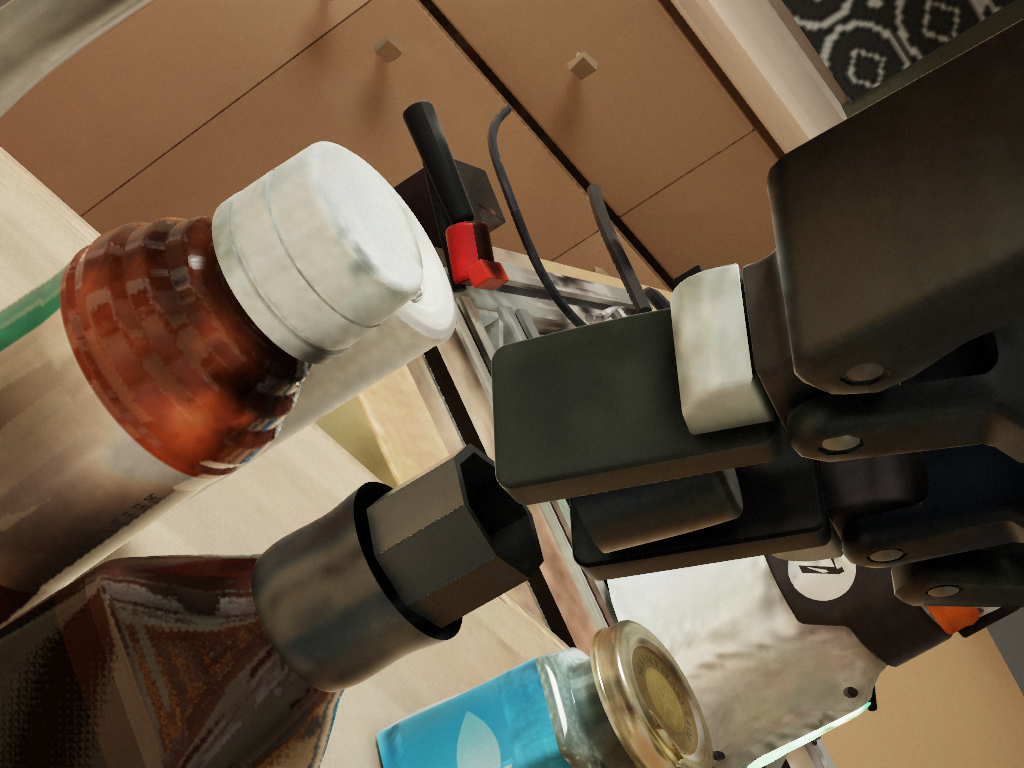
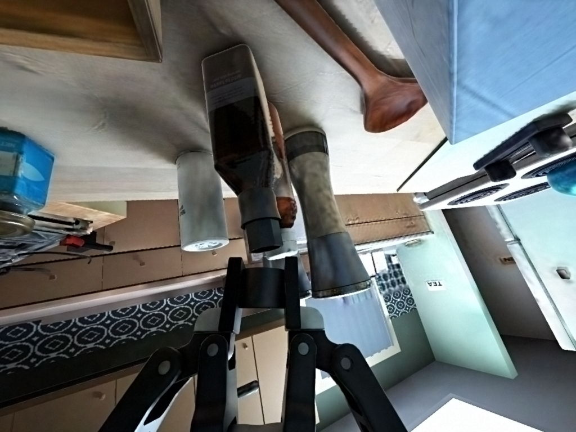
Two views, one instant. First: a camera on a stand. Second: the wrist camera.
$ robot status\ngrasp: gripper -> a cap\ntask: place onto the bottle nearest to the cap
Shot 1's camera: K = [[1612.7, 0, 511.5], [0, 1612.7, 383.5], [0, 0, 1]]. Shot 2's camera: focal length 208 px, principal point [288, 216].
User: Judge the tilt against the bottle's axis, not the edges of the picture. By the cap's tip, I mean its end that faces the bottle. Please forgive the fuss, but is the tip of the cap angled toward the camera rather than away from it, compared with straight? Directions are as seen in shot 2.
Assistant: No

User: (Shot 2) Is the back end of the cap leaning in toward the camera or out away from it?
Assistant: toward

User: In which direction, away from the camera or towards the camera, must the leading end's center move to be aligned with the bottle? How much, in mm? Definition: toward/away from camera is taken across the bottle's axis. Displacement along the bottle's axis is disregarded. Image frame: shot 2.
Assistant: Towards, 1.6 mm

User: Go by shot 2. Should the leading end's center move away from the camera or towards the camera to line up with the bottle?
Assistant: Towards

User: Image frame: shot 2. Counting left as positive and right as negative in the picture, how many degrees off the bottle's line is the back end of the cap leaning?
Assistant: 12.7°

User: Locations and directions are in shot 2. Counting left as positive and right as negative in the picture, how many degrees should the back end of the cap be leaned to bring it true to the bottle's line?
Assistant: -12.7°
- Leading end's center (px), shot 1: [577, 466]
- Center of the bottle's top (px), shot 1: [499, 509]
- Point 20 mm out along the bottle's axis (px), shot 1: [616, 442]
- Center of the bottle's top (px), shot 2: [265, 249]
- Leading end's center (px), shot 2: [264, 270]
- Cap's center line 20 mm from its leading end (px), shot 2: [262, 307]
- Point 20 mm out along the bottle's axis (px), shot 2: [272, 283]
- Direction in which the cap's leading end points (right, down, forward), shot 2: [0.01, -0.92, 0.40]
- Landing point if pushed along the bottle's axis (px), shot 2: [260, 250]
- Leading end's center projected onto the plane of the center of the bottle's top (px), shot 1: [508, 506]

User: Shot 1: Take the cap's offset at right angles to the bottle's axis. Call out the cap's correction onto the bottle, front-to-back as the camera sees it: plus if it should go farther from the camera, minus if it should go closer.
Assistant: -3.4 mm

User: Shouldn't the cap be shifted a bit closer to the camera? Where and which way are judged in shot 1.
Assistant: Yes

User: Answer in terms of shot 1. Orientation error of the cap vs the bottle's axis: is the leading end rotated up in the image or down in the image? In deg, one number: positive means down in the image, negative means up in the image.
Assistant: -11.0
